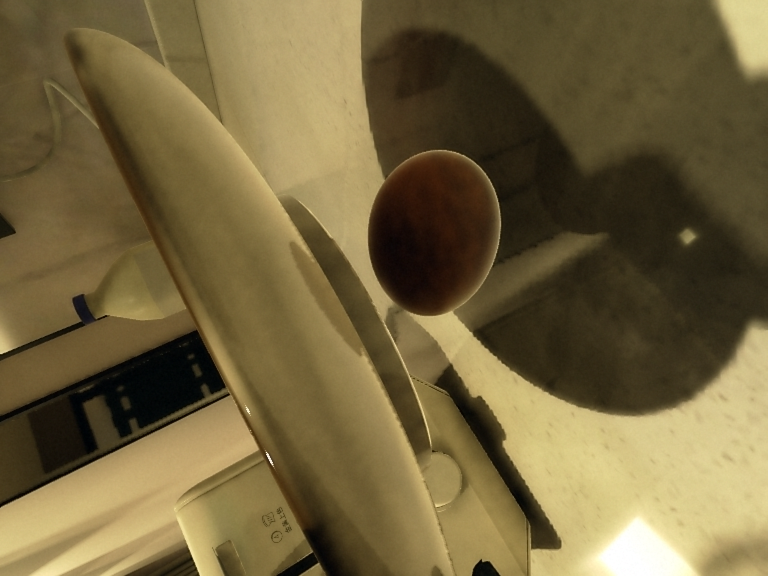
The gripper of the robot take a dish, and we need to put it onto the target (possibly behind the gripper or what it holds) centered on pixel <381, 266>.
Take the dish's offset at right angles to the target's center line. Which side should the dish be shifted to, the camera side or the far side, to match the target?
The far side, 7 mm.

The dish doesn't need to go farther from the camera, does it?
Yes, it does.

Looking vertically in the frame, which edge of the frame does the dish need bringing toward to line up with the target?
The top edge

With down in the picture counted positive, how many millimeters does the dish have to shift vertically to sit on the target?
-14 mm

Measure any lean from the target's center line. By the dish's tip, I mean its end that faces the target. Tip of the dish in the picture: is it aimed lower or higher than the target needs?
higher
